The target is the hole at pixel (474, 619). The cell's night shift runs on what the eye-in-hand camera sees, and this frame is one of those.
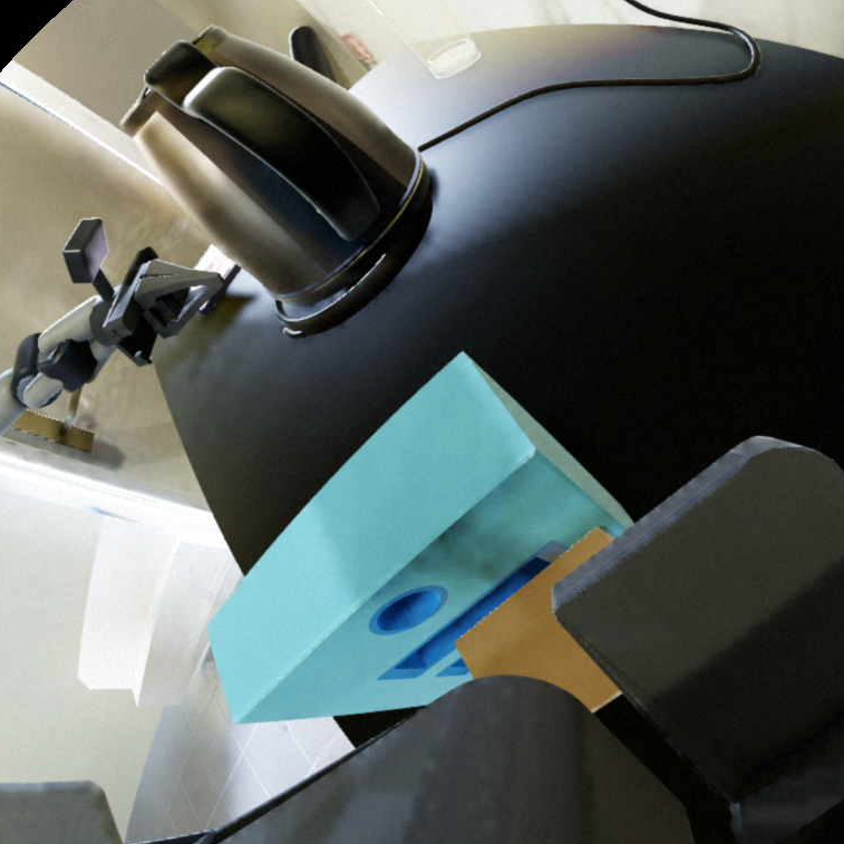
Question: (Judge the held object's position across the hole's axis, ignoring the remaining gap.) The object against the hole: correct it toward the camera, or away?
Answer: away
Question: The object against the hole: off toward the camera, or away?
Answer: toward the camera
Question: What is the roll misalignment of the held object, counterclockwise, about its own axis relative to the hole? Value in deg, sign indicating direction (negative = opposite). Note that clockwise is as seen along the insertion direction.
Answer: 1.8
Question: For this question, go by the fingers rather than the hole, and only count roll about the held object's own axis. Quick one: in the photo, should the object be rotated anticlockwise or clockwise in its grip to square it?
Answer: It should be rotated clockwise in its grip.
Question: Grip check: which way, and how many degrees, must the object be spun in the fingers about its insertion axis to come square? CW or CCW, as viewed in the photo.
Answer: CW 2.3°
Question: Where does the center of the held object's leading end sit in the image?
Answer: (531, 589)
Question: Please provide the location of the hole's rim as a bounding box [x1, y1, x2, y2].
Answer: [393, 556, 559, 669]
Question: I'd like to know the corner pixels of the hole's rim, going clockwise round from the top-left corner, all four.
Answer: (393, 669), (535, 556), (559, 566), (426, 668)
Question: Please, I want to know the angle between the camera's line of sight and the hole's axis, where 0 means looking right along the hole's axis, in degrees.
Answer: 70.7 deg
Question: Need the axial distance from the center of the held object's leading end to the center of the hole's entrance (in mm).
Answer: 2.5 mm
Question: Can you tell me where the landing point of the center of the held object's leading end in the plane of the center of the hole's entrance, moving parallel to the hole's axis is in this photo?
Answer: (526, 581)
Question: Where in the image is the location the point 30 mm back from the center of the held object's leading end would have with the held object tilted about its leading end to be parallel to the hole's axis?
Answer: (594, 690)
